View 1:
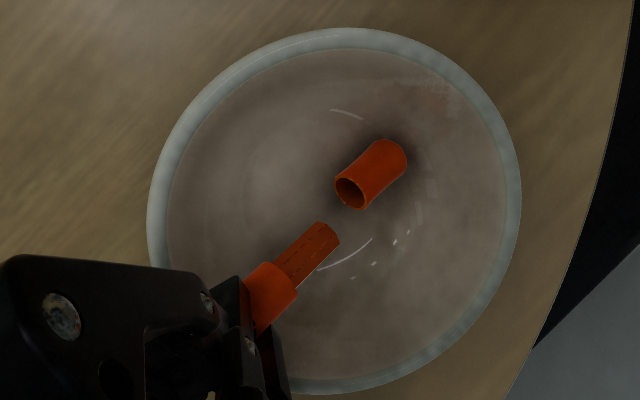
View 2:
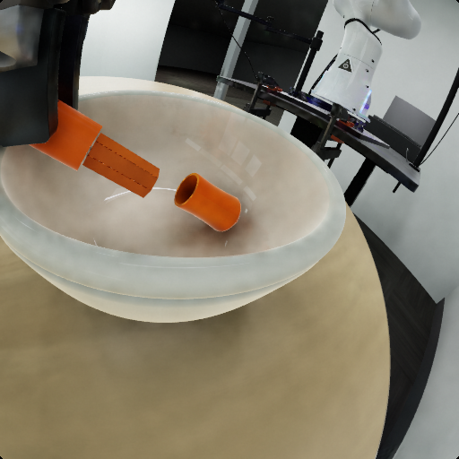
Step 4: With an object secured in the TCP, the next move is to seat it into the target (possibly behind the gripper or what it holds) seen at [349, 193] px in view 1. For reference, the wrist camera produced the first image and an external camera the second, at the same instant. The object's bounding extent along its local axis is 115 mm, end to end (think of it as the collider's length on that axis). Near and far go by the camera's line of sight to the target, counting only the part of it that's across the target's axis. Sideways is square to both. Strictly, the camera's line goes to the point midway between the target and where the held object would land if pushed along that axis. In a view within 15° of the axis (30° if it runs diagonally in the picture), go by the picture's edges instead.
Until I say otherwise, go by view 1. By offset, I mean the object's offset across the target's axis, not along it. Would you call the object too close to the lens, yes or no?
No

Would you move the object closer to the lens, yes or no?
Yes

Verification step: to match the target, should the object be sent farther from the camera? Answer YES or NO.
NO

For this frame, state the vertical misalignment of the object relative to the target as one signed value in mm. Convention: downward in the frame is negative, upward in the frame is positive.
-5.9 mm

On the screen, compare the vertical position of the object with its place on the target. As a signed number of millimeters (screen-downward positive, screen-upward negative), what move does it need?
-5.9 mm
